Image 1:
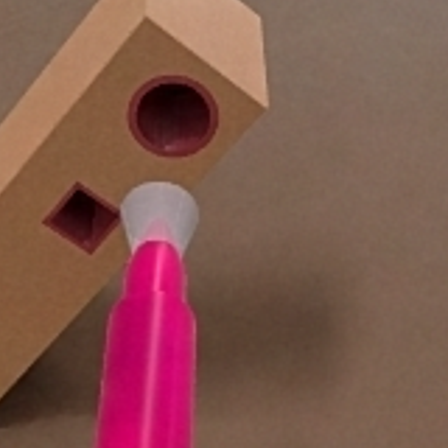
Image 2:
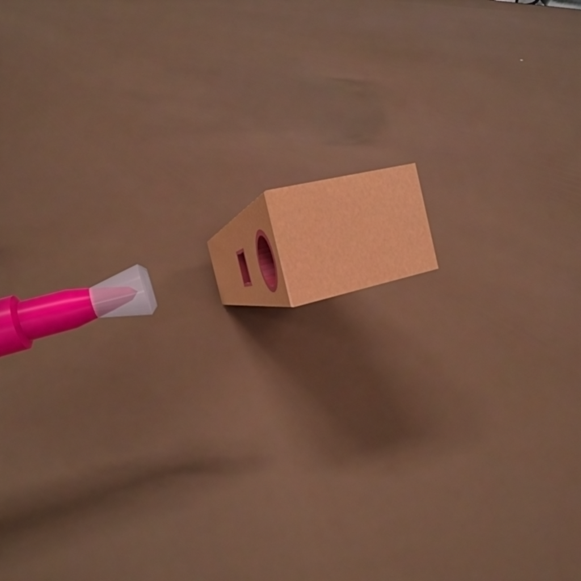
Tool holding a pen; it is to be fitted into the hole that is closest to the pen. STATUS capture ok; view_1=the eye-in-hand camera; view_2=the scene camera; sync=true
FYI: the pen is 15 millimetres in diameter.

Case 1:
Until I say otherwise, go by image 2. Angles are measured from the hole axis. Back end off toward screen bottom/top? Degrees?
Toward screen bottom, 2°

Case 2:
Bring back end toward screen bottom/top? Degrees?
Toward screen top, 2°

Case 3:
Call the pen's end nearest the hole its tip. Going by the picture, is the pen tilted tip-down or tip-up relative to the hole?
tip-up

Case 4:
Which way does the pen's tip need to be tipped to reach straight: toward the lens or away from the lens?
Away from the lens, by 3°.

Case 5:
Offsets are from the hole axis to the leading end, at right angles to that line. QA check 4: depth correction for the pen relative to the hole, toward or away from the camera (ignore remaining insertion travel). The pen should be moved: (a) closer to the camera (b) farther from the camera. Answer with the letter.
a

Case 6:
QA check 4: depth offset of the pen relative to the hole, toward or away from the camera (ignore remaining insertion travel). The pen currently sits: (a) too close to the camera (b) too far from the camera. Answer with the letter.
b

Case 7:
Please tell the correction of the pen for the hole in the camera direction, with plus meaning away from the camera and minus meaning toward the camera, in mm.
-2.9 mm
